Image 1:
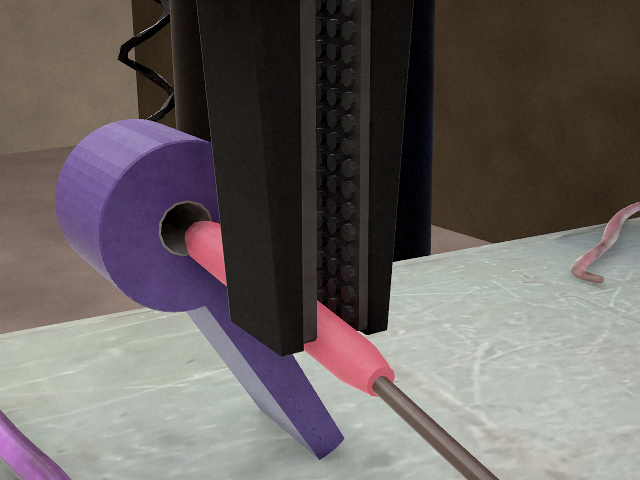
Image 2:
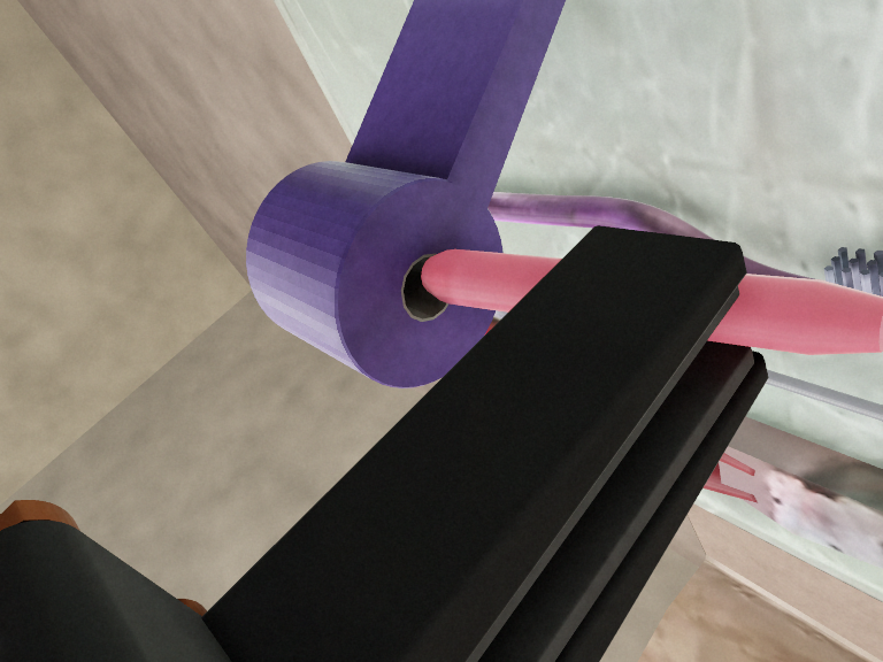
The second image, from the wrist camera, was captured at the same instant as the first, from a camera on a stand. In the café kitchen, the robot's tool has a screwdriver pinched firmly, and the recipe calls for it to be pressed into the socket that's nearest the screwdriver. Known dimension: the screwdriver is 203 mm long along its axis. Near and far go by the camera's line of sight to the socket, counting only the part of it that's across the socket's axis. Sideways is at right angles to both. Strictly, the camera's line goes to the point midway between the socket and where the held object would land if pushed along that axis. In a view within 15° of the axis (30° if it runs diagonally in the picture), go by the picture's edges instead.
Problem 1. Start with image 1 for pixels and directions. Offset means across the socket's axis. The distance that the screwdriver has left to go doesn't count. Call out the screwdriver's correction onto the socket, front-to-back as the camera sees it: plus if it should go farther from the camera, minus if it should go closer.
-2.9 mm

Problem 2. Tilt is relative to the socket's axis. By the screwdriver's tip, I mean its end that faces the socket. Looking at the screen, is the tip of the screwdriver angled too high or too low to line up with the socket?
Too high

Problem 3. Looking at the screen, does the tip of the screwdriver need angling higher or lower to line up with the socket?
Lower

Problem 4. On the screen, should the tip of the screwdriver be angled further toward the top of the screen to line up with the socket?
No

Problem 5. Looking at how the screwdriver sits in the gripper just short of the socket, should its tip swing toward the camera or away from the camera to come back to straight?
Its tip should swing 6.4° away from the camera.

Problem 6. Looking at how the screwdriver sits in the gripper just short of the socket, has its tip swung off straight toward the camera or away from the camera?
Its tip has swung 6.4° toward the camera.
